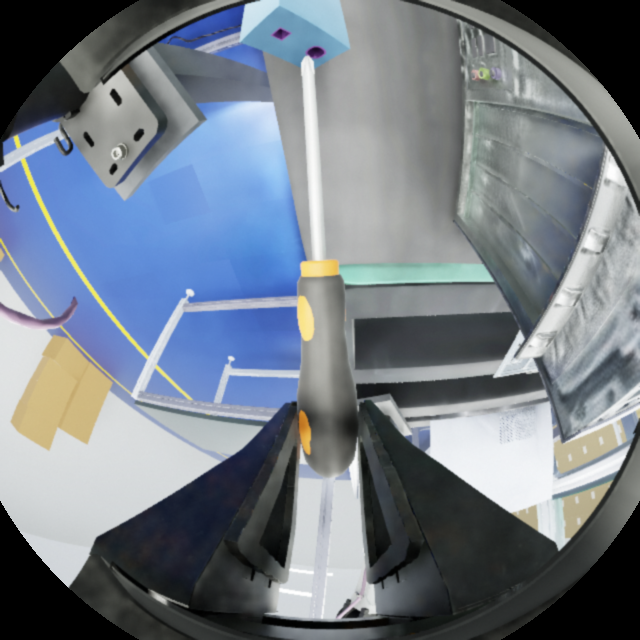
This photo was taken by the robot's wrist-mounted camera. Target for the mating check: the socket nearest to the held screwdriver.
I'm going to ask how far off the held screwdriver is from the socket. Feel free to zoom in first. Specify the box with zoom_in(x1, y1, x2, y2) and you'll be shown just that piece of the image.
zoom_in(280, 20, 380, 120)
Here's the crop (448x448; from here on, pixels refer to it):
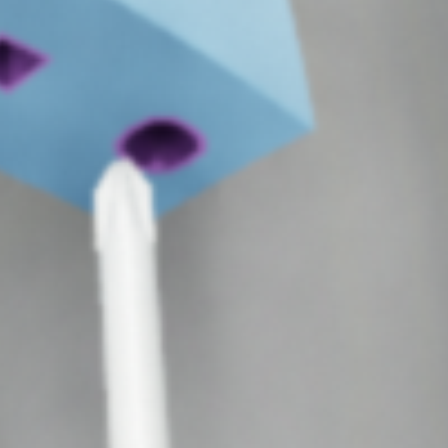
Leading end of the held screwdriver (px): [121, 164]
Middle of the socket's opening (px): [160, 145]
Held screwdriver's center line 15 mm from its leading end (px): [129, 284]
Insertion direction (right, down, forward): [-0.06, -0.97, -0.23]
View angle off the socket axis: 43°
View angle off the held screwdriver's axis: 45°
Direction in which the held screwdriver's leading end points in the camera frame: [-0.06, -0.97, -0.25]
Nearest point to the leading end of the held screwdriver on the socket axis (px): [162, 160]
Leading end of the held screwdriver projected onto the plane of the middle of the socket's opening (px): [120, 150]
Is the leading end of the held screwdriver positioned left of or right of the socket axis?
Left
